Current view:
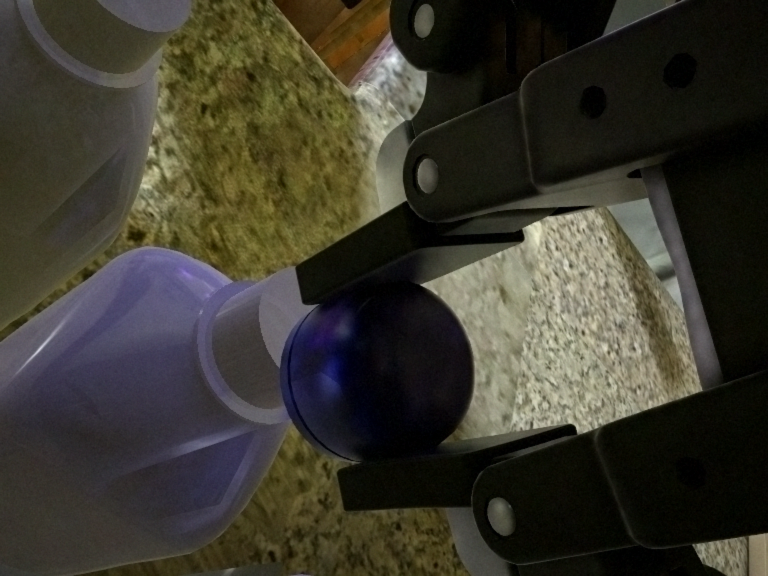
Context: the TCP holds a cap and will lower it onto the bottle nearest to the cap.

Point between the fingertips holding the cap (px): [363, 375]
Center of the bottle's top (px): [312, 327]
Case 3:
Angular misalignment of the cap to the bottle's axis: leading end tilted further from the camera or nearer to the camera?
Further
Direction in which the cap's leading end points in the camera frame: [-0.54, 0.25, 0.80]
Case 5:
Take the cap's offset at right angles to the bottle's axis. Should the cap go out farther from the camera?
Yes
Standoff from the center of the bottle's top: 9.0 mm
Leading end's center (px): [354, 378]
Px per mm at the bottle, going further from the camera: 3.6
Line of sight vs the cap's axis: 32°
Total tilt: 14°
